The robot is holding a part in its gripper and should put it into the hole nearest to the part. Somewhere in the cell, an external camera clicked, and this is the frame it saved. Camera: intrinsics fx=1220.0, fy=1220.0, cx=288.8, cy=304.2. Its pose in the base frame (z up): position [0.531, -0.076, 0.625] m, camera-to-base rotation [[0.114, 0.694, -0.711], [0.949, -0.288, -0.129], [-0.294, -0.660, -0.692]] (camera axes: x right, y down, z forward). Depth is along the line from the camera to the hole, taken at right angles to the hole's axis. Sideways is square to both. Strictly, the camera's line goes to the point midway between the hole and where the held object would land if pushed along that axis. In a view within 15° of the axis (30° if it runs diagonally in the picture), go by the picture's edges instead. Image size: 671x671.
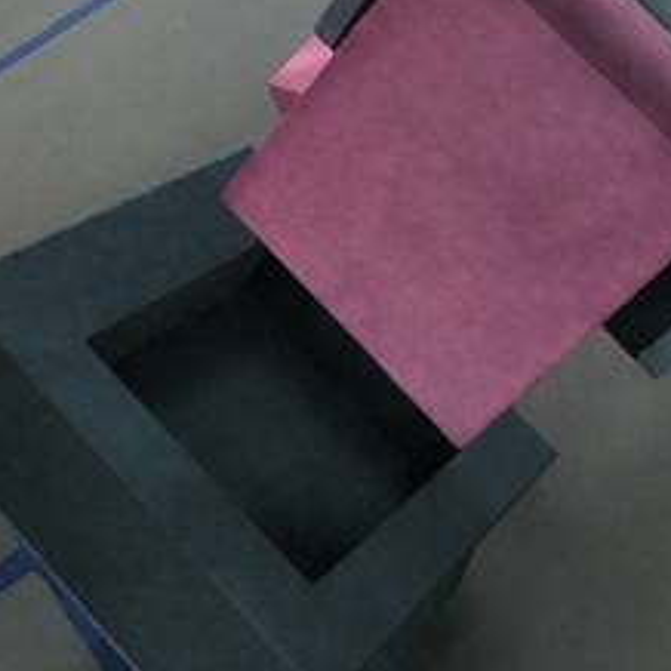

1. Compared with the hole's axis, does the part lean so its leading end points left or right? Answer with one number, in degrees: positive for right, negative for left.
-3

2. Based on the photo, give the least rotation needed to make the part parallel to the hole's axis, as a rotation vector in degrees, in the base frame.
[9, 5, -6]

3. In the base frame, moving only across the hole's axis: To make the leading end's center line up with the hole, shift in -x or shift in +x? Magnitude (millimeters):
1.8 mm +x

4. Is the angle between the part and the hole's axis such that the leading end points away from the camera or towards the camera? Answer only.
towards

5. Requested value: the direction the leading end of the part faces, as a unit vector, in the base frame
[0.03, -0.79, -0.61]

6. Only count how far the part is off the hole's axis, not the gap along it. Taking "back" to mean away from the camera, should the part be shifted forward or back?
forward

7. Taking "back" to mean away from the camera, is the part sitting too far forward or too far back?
too far back

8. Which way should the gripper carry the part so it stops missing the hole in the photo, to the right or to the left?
It should carry it to the left.

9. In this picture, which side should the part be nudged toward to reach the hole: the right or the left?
It should be nudged toward the left.

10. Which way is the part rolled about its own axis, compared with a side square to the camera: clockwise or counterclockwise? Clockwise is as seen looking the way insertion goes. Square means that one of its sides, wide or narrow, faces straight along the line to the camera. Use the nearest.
clockwise
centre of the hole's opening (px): (295, 390)
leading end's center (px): (405, 284)
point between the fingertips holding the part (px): (489, 197)
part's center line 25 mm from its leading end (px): (494, 188)
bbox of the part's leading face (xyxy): [216, 151, 563, 457]
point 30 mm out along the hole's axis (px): (368, 298)
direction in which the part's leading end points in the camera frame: [-0.57, 0.65, 0.50]
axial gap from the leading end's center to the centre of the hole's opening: 34.5 mm
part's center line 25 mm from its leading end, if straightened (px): (480, 193)
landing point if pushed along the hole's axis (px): (318, 388)
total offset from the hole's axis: 5.7 mm
